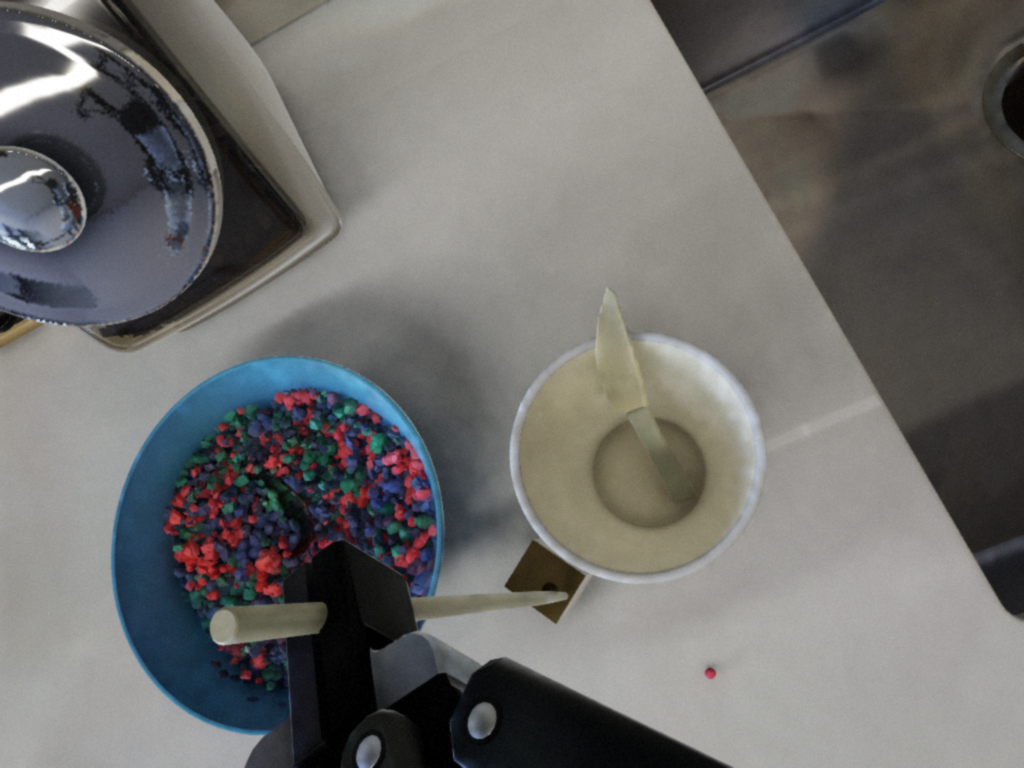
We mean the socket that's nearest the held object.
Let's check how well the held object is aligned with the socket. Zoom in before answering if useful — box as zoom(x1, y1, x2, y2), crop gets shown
zoom(520, 550, 620, 650)
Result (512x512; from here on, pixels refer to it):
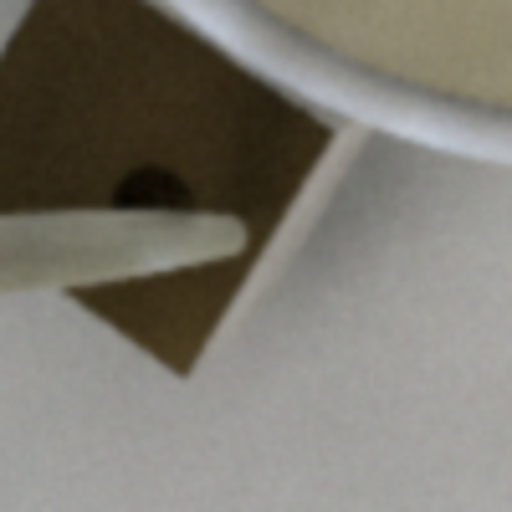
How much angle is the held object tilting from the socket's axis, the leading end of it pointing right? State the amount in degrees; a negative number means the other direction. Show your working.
Leading end at (230, 234)
50 mm back along its center line: (78, 248)
If it were straight, that would be at (118, 313)
The difference has a component of 40.1 px left
At about 13.43 px/mm, that's 40.1 / 13.43 = 3.0 mm
Its back end leans asin(3.0 / 50) = 3° that way, so its leading end points right
So: +3
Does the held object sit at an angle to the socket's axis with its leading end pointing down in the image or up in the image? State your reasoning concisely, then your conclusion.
Leading end at (230, 234)
50 mm back along its center line: (78, 248)
If it were straight, that would be at (118, 313)
The difference has a component of 63.7 px up in the image
At about 14.31 px/mm, that's 63.7 / 14.31 = 4.5 mm
Its back end leans asin(4.5 / 50) = 5° that way, so its leading end points down in the image
So: Down
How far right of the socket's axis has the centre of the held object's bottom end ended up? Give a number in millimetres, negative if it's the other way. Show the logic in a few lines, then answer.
Leading end at (230, 234), socket at (152, 209)
Gap along the axis ≈ 3.3 mm
Pushed straight in, it lands at (236, 230)
Its miss has a component of 83.0 px right
Scale that way ≈ 11.22 px/mm
Offset = 83.0 / 11.22 = 7.4 mm
So: +7.4
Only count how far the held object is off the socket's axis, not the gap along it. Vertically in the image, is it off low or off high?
Low
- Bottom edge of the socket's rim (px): (153, 253)
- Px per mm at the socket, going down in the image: 11.8
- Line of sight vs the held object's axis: 13 degrees
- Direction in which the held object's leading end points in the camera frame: [0.30, 0.27, 0.92]
